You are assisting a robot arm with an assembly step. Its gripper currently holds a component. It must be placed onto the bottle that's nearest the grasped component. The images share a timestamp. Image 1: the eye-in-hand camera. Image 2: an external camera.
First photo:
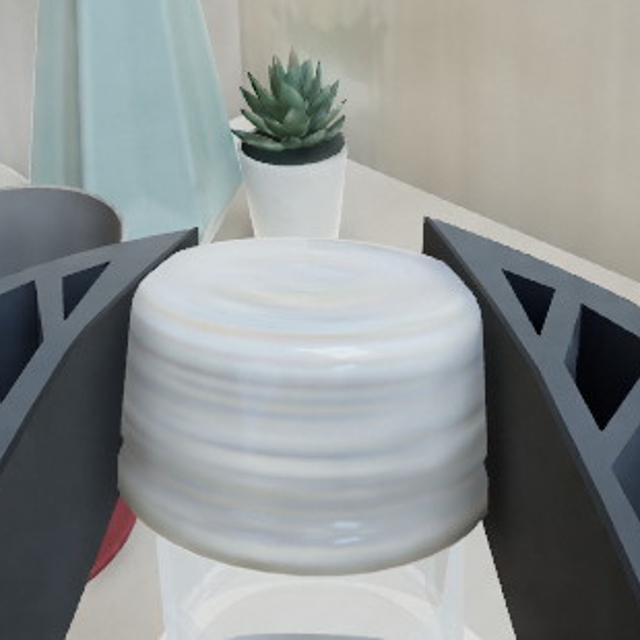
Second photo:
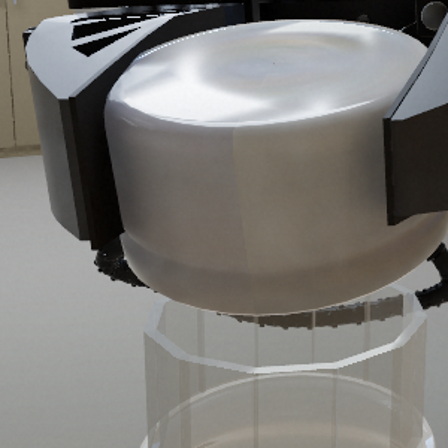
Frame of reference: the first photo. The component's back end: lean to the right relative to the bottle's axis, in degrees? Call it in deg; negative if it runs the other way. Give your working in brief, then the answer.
Lower end at (303, 466)
20 mm back along its center line: (306, 283)
If it were straight, that would be at (295, 307)
The difference has a component of 12.6 px to the right
At about 9.3 px/mm, that's 12.6 / 9.3 = 1.4 mm
Its back end leans asin(1.4 / 20) = 4° that way, so its lower end points to the left
Answer: 4
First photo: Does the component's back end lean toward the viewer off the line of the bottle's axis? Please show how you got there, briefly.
If it were straight, the component would be seen about 48° from end-on
It's seen about 64° from end-on
Its back end leans 64 - 48 = 16° away from the viewer, so its lower end points toward the viewer
Answer: no
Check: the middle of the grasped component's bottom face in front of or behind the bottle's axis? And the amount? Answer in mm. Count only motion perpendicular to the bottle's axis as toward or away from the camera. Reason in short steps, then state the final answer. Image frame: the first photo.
The first photo: lower end at (303, 466), bottle at (307, 539)
The second photo: lower end at (293, 216), bottle at (290, 309)
Let g be the gap along the axis, d the offset away from the first photo's camera, and s the offset to the right in the first photo
s ≈ -0.1 mm
In the first photo it looks 6.9 mm out along the axis: 0.7 g + 0.72 d = 6.9
In the second photo it looks 11.7 mm out along the axis: 0.93 g - 0.37 d + 0.06 s = 11.7
Solving: g = 11.8 mm, d = -1.9 mm
Answer: in front, 1.9 mm
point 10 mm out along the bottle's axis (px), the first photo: (304, 467)
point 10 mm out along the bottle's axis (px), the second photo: (290, 234)
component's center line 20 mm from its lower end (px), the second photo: (274, 69)
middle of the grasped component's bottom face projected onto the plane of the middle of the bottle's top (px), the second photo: (293, 303)
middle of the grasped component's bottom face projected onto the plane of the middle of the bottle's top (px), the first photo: (307, 553)
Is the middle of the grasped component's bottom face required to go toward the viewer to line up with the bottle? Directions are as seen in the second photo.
yes
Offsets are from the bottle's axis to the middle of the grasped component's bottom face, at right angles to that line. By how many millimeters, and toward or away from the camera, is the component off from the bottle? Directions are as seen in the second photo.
1.9 mm away from the camera.
